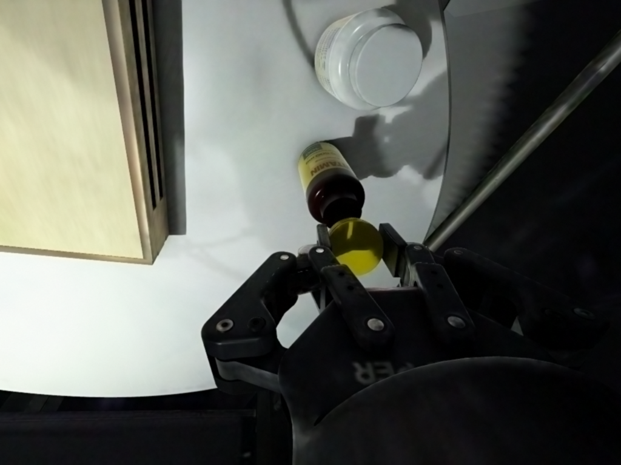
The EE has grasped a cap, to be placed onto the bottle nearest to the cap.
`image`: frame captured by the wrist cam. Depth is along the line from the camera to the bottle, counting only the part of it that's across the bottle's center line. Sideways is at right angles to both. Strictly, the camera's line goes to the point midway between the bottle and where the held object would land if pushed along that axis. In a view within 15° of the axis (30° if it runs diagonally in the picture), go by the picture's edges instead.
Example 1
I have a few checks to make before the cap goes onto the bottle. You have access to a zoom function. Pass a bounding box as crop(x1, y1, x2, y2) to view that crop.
crop(290, 160, 400, 270)
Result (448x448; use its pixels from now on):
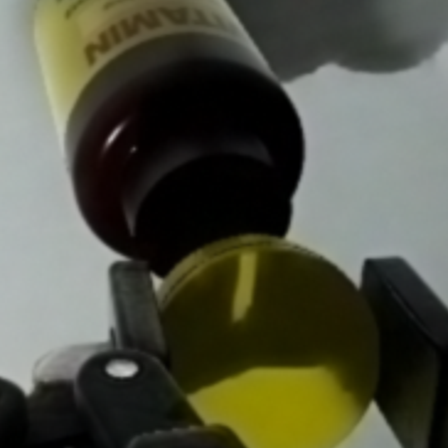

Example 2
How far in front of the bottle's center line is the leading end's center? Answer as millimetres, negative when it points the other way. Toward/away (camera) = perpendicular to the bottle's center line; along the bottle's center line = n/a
-8

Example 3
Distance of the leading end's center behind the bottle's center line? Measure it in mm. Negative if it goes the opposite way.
8

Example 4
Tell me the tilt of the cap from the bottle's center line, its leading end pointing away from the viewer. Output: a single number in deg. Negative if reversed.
28
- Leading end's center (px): (250, 343)
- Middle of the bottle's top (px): (213, 224)
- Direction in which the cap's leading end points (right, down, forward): [-0.02, -0.19, 0.98]
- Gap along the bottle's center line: 27 mm
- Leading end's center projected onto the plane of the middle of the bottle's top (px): (214, 257)
